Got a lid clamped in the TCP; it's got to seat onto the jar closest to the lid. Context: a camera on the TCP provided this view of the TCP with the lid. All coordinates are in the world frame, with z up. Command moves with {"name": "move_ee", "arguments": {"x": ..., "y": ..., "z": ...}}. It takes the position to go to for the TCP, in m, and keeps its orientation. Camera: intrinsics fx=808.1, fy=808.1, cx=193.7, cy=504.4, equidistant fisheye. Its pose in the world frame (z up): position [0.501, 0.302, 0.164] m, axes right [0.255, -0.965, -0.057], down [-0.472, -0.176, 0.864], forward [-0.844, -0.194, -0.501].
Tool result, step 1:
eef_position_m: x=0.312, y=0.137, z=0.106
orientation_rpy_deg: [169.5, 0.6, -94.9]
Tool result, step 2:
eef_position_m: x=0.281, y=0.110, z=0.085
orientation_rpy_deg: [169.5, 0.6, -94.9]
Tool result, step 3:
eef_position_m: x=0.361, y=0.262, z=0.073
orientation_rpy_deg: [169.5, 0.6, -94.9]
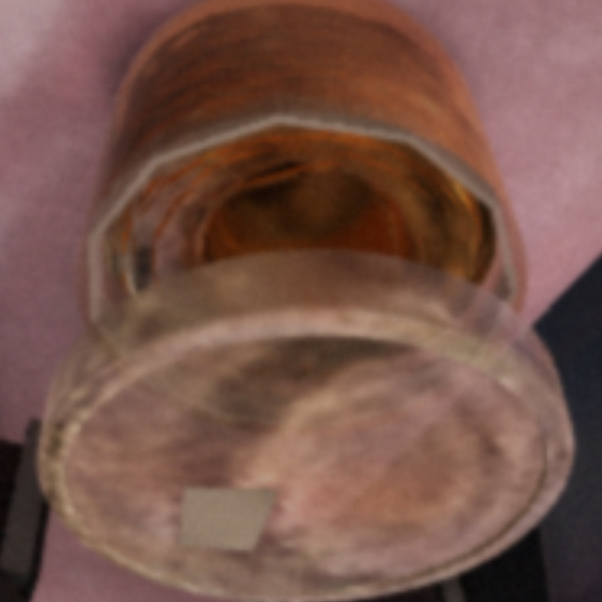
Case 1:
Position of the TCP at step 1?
x=0.312, y=0.137, z=0.106
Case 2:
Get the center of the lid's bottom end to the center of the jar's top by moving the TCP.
{"name": "move_ee", "arguments": {"x": 0.367, "y": 0.264, "z": 0.046}}
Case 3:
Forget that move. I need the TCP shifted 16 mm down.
{"name": "move_ee", "arguments": {"x": 0.361, "y": 0.262, "z": 0.057}}
